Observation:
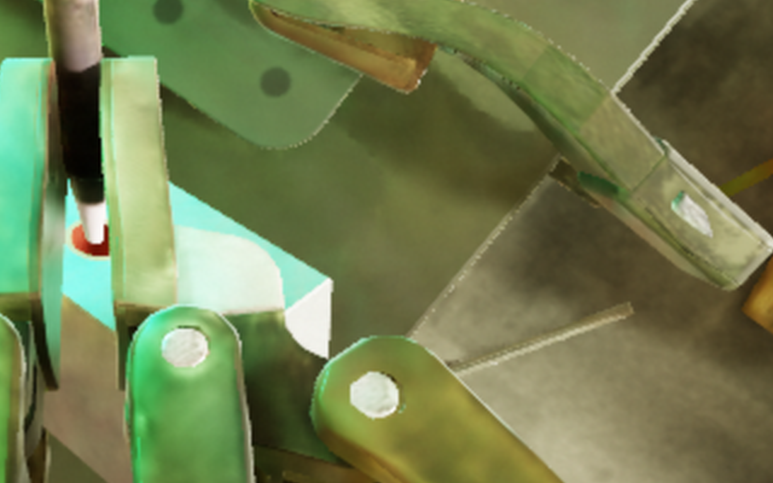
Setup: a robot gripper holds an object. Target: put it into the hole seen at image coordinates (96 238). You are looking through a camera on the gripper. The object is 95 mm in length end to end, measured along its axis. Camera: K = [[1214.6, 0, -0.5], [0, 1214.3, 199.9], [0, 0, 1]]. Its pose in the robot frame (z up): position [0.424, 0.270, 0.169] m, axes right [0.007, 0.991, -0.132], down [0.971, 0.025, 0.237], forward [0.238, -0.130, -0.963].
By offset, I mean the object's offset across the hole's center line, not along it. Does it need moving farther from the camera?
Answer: Yes.
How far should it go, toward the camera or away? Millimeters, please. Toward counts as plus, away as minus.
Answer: -6.9 mm
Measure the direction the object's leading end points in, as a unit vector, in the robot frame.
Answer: [0.90, 0.06, -0.43]
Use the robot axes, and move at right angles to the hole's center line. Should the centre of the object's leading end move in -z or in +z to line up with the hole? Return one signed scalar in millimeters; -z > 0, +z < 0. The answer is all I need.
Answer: 6.2
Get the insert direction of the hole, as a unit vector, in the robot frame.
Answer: [0.89, 0.07, -0.44]
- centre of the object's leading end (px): (94, 239)
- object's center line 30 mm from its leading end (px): (76, 64)
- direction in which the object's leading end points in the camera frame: [0.13, 0.77, 0.62]
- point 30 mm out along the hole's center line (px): (77, 75)
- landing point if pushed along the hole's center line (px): (97, 270)
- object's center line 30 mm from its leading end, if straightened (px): (74, 66)
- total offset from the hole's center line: 6.9 mm
